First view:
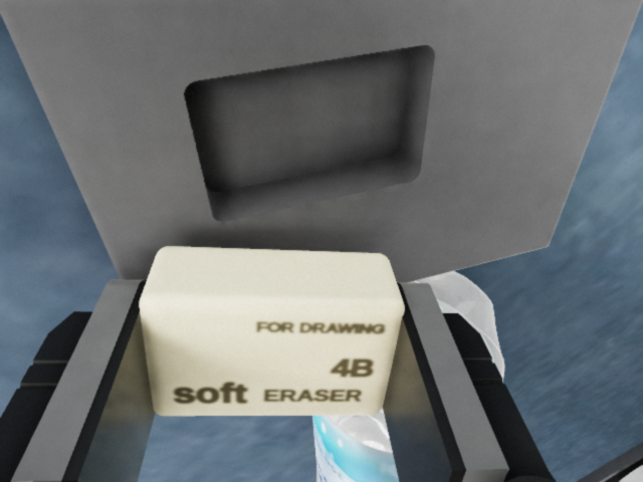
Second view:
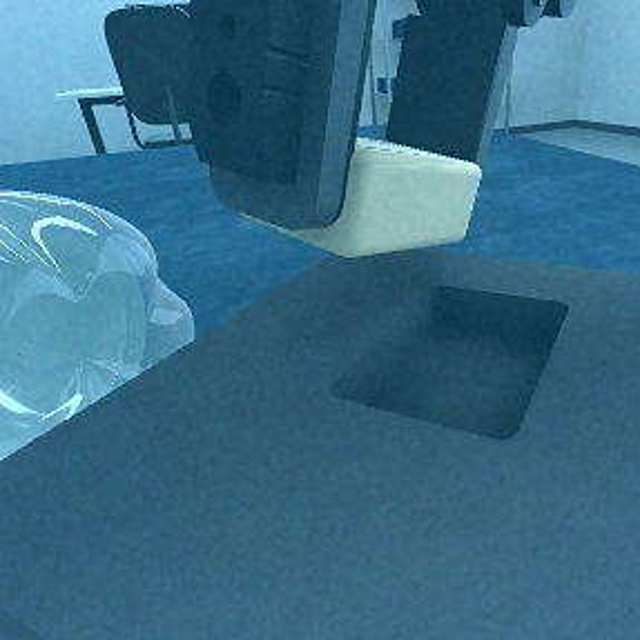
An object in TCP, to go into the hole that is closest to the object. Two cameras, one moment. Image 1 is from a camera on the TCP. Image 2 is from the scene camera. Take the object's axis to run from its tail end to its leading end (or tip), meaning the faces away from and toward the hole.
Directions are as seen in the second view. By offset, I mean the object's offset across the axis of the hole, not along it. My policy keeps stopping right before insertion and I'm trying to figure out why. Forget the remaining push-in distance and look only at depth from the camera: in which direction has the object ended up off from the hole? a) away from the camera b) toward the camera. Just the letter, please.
a

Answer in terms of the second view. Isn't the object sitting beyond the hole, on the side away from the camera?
Yes

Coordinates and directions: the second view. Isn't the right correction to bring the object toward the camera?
Yes

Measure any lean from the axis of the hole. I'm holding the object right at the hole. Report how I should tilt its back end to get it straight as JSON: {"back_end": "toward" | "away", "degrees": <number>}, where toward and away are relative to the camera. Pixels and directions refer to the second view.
{"back_end": "toward", "degrees": 6}

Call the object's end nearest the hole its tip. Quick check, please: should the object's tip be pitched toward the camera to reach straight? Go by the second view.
No

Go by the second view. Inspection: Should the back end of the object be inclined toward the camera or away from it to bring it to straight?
The back end should be inclined 6° toward the camera.

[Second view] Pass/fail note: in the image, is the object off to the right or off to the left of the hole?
Off to the left

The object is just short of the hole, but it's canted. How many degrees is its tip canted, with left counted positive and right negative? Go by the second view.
+15°
